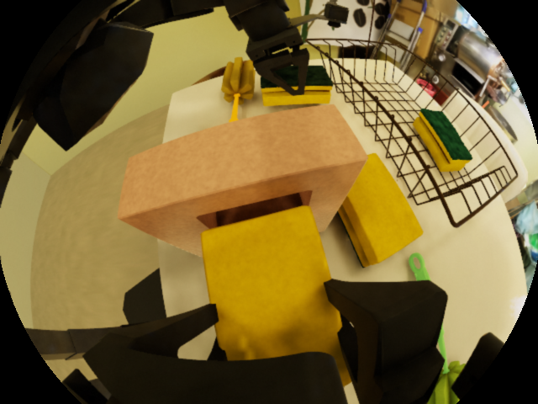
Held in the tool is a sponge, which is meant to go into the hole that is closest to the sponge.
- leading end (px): (259, 226)
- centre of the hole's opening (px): (257, 217)
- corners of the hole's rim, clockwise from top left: (194, 216), (313, 189), (305, 216), (219, 236)
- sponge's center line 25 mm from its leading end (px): (267, 265)
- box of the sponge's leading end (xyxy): [199, 201, 308, 242]
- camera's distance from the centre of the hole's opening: 11.6 cm
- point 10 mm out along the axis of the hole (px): (261, 232)
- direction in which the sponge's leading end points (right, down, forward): [-0.21, -0.89, 0.41]
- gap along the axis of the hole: 4.2 mm
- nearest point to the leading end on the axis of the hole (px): (259, 223)
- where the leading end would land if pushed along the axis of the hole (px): (258, 220)

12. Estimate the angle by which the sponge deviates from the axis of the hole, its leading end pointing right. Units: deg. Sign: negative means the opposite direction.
0.2

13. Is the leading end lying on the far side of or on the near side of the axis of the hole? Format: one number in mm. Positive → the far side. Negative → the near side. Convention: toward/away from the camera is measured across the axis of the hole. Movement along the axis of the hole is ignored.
6.0

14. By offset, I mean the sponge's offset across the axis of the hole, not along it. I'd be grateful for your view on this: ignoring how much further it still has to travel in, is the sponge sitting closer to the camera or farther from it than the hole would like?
farther

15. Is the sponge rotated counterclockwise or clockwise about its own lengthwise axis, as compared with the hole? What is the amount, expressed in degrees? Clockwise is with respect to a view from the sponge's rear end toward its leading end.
5.3° counterclockwise

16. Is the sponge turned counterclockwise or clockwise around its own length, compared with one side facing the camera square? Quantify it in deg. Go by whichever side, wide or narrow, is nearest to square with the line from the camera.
9.5° counterclockwise
